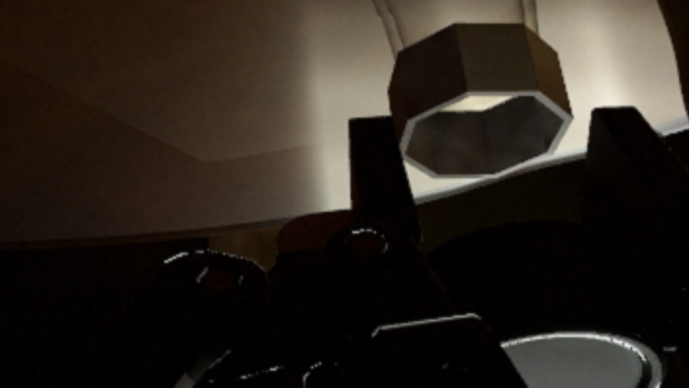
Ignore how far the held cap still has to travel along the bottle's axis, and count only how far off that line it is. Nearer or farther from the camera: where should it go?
farther
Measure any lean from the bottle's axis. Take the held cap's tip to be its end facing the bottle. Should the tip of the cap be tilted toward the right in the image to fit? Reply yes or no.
yes
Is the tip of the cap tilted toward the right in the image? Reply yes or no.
no
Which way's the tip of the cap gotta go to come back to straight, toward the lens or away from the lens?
Toward
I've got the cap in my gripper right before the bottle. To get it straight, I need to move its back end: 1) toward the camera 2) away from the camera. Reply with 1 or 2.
2
